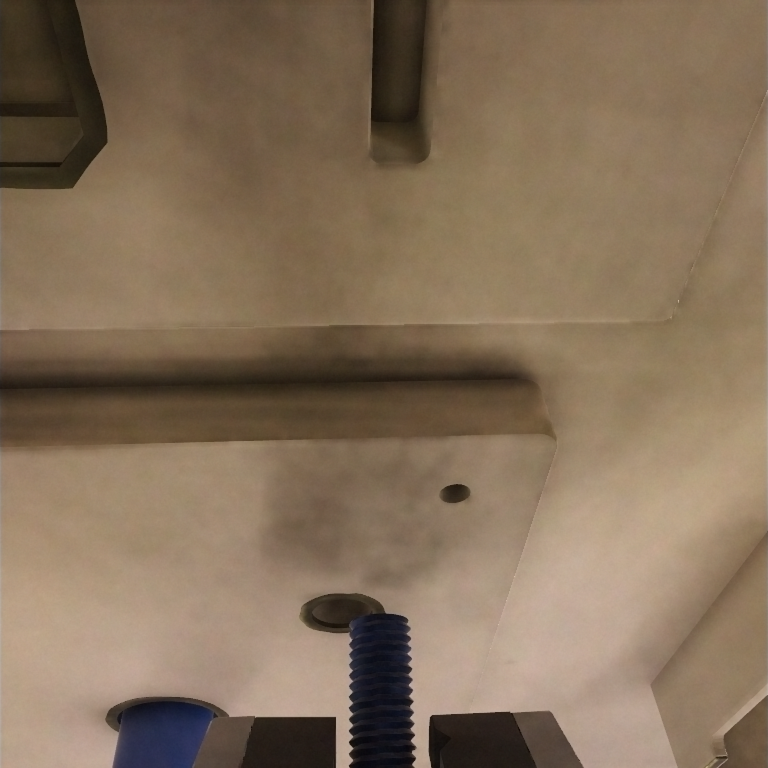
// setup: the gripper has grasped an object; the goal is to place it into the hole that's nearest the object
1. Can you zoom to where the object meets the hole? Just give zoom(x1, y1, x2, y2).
zoom(220, 448, 540, 768)
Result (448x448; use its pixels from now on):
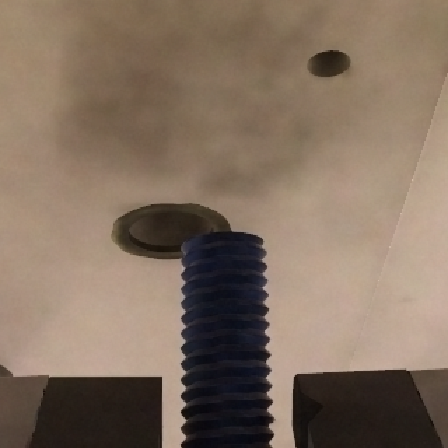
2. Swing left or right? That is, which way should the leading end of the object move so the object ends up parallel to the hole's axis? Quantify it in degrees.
left, 2 degrees
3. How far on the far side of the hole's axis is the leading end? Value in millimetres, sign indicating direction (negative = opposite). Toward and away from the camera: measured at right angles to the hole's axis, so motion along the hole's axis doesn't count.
-7.3
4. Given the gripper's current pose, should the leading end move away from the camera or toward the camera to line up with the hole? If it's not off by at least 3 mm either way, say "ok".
away
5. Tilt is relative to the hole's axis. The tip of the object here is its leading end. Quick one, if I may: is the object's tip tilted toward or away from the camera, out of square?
Toward
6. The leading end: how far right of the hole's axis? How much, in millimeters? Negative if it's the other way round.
5.2
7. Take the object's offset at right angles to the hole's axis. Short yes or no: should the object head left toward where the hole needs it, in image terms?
Yes
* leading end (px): [223, 243]
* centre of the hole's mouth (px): [171, 232]
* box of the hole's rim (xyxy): [128, 211, 212, 252]
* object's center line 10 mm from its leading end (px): [226, 356]
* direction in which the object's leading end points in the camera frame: [-0.03, -0.83, 0.56]
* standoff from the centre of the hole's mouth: 5.1 mm
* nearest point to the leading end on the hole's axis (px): [172, 280]
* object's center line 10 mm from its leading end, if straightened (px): [230, 350]
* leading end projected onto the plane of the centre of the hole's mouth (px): [220, 194]
